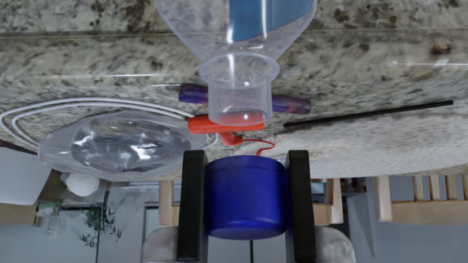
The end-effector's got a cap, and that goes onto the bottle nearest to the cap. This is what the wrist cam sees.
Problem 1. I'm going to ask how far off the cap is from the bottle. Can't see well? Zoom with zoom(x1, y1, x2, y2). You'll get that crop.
zoom(140, 33, 370, 263)
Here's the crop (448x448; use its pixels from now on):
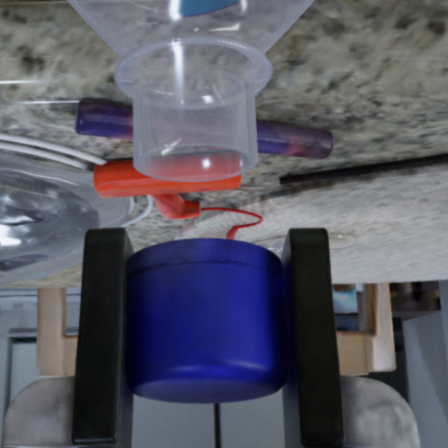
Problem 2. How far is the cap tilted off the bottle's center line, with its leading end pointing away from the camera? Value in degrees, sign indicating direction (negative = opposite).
11
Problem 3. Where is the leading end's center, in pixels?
(202, 268)
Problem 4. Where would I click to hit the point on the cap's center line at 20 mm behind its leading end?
(204, 372)
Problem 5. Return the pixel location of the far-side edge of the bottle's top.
(196, 182)
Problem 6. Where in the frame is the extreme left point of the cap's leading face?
(123, 269)
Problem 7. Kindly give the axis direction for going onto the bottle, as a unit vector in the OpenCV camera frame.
[-0.02, -0.96, 0.28]
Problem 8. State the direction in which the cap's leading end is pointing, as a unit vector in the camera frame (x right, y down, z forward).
[-0.01, -0.89, 0.45]
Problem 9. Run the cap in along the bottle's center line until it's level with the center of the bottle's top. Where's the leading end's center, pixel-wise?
(199, 164)
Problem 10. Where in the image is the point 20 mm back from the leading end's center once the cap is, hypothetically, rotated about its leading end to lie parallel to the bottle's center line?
(205, 375)
